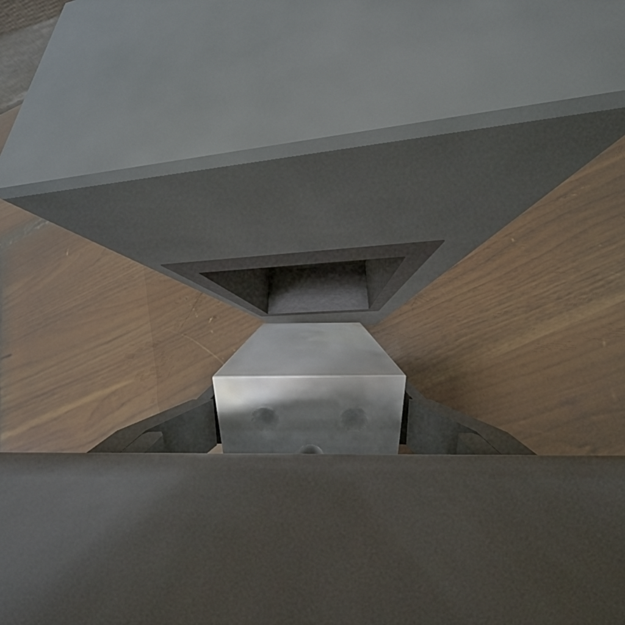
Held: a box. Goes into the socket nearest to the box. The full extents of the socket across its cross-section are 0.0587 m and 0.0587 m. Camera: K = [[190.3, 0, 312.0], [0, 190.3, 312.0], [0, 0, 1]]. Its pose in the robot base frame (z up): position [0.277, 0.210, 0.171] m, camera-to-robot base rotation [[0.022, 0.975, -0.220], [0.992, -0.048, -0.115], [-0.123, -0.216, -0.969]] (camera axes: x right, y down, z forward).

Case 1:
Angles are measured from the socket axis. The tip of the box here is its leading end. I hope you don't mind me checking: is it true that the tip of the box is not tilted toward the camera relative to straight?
No
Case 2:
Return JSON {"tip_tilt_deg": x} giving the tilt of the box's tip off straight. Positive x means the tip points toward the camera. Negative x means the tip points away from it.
{"tip_tilt_deg": 25}
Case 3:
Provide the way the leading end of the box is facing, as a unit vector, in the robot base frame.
[-0.90, 0.06, 0.43]
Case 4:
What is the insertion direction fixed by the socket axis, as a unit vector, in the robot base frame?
[-1.00, 0.00, 0.00]
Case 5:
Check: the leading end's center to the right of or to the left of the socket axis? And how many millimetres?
left, 0.1 mm
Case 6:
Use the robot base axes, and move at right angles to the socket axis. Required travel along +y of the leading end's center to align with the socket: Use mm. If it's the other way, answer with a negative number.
+0.1
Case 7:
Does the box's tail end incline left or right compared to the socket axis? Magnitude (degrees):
0°
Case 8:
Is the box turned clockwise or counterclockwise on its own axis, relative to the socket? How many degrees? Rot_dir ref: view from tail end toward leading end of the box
clockwise, 6°
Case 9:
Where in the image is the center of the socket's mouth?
x=309, y=296
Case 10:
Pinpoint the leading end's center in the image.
x=310, y=340
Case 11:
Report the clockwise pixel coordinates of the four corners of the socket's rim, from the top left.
x=197, y=272, x=406, y=256, x=369, y=309, x=267, y=314
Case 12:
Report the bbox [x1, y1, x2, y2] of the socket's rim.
[197, 256, 406, 314]
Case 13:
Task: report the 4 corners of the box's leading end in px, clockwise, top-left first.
x=262, y=323, x=360, y=322, x=407, y=375, x=211, y=376
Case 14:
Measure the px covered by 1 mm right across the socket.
2.3
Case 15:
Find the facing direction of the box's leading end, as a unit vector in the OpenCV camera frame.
[-0.01, -0.98, -0.22]
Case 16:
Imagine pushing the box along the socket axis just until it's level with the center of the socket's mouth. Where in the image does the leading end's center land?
x=309, y=296
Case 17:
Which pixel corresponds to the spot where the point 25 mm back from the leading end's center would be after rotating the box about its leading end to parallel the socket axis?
x=311, y=407
